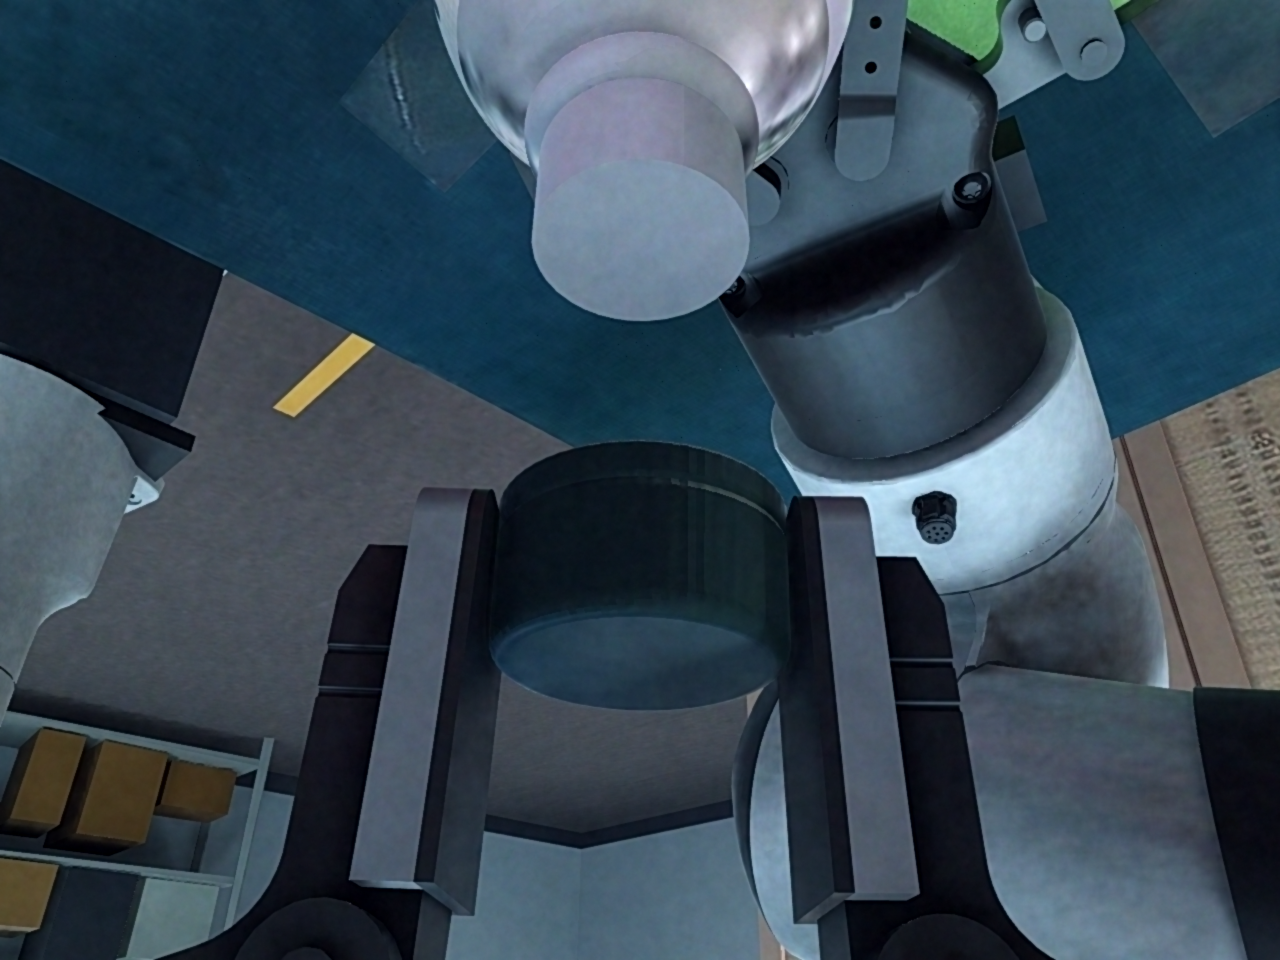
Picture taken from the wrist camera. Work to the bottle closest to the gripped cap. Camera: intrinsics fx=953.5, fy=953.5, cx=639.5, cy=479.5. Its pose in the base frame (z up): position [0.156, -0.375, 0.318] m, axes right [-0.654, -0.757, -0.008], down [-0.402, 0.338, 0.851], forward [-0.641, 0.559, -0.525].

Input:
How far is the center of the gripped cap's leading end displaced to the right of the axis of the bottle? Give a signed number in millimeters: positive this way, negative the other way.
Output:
+1

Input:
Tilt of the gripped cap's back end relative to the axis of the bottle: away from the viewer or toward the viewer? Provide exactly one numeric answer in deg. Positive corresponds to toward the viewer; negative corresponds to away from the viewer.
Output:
0

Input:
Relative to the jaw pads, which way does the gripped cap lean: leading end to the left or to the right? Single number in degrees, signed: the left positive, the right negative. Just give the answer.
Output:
0

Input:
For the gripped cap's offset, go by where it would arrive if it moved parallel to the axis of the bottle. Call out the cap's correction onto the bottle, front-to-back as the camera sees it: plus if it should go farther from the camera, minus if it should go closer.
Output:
-7 mm

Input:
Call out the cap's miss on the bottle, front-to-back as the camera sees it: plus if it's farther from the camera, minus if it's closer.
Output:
+7 mm

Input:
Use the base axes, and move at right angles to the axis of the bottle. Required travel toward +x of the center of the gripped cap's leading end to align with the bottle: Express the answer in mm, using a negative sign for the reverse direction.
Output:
+5

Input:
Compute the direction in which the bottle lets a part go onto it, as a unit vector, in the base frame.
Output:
[0.00, 0.00, -1.00]
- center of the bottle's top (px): (640, 248)
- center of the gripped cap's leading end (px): (642, 516)
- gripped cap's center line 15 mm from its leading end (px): (639, 644)
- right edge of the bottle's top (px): (749, 249)
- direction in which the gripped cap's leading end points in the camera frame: [0.02, -0.85, 0.52]
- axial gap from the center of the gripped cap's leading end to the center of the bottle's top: 34 mm
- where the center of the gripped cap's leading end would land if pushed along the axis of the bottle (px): (644, 286)
